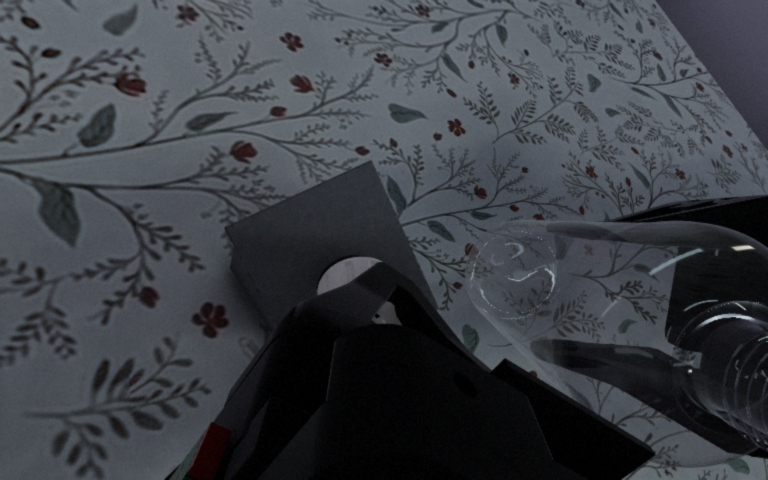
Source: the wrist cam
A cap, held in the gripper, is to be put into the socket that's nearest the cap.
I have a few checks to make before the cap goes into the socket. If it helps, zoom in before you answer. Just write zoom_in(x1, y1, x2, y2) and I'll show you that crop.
zoom_in(280, 230, 430, 380)
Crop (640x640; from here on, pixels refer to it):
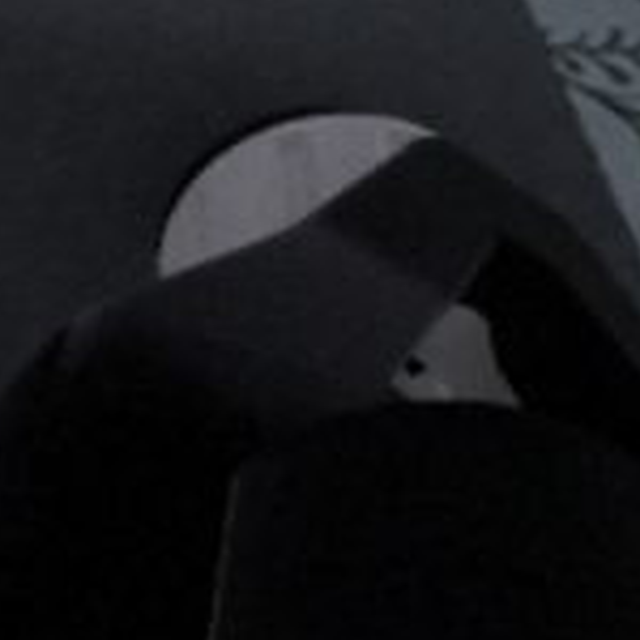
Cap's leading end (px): (336, 259)
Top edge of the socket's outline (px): (314, 106)
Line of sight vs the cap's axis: 38.4 degrees
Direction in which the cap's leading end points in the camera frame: [-0.15, -0.52, 0.84]
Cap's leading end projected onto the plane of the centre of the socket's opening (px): (318, 215)
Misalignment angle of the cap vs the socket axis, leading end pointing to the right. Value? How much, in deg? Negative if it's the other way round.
-1.0
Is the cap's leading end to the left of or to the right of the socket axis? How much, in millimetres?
0 mm
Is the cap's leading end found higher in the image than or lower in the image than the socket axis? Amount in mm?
Higher, 4 mm
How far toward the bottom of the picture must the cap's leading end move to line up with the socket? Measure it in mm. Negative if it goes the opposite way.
4
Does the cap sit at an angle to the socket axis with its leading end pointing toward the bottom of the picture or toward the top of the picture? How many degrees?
Up, 26.2 degrees
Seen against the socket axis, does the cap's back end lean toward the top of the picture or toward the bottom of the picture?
Down
